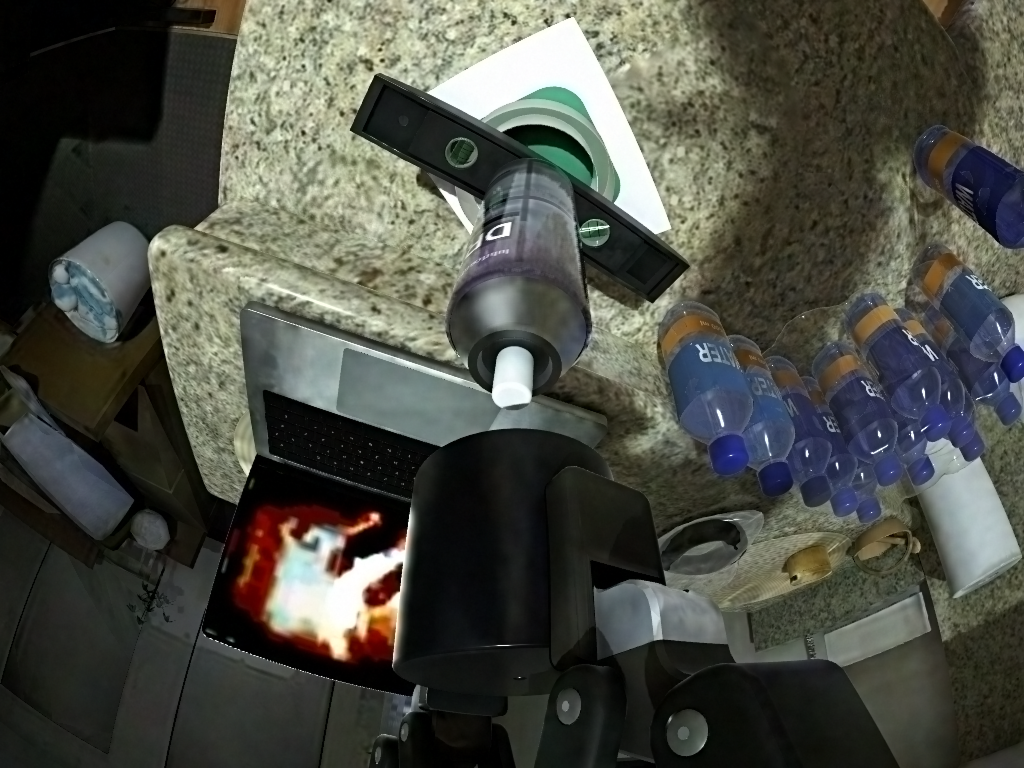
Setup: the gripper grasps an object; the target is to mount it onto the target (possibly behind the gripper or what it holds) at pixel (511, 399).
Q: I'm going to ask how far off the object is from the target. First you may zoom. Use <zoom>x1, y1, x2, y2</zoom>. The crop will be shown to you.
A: <zoom>350, 310, 670, 630</zoom>
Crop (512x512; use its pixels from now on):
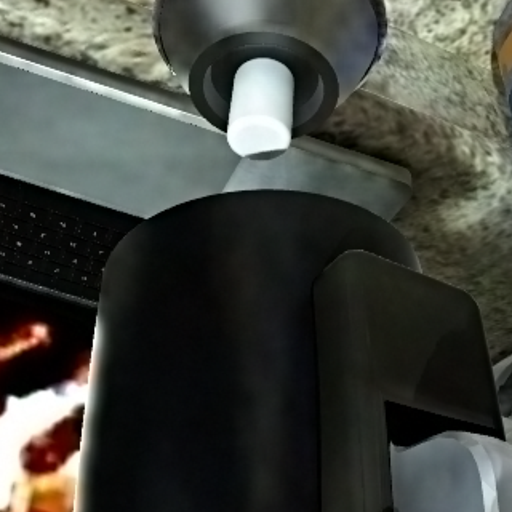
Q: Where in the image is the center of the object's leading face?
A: (262, 298)
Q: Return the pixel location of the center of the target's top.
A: (258, 143)
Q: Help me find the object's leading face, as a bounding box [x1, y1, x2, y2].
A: [102, 188, 420, 373]
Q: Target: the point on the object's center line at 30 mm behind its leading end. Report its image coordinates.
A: (268, 473)
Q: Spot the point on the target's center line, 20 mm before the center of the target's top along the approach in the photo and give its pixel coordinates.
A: (250, 232)
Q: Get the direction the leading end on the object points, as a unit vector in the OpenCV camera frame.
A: [-0.03, -0.65, 0.76]
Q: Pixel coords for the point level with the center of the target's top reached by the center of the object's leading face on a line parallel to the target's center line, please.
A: (272, 155)
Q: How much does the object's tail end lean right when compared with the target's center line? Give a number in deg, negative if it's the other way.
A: 5
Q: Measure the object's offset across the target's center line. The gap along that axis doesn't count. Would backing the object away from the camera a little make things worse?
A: Yes
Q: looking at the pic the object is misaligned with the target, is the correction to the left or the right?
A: to the left
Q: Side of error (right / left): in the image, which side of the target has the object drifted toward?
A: Right
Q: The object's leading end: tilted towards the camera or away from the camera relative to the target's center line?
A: Away
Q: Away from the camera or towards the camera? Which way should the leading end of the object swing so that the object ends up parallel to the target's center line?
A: Towards
